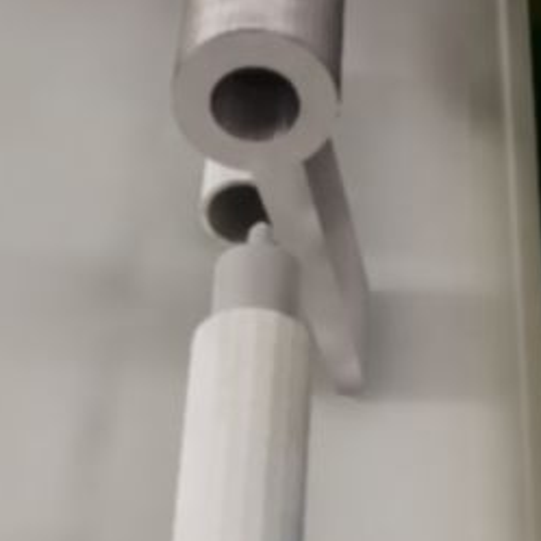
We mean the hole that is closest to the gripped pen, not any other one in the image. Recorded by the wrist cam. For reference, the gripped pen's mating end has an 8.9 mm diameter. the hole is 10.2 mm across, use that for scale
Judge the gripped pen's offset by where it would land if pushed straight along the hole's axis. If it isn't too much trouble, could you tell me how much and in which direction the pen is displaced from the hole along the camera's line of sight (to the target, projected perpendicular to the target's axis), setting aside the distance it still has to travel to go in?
2.1 mm toward the camera
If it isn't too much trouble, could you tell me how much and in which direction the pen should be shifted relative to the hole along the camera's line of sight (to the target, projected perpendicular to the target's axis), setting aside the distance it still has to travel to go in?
2.1 mm away from the camera
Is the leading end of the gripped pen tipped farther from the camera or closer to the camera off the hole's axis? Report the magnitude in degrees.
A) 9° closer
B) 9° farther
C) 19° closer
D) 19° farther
A
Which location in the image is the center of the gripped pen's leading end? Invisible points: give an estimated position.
[261, 225]
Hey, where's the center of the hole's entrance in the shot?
[254, 104]
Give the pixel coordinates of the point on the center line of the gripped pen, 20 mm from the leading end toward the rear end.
[250, 378]
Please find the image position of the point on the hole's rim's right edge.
[300, 109]
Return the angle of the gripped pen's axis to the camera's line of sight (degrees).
48
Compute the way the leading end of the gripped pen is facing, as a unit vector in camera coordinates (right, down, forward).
[0.06, -0.85, 0.52]
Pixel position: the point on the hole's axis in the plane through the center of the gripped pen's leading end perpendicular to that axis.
[242, 239]
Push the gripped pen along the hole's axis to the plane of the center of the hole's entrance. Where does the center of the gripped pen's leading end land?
[273, 90]
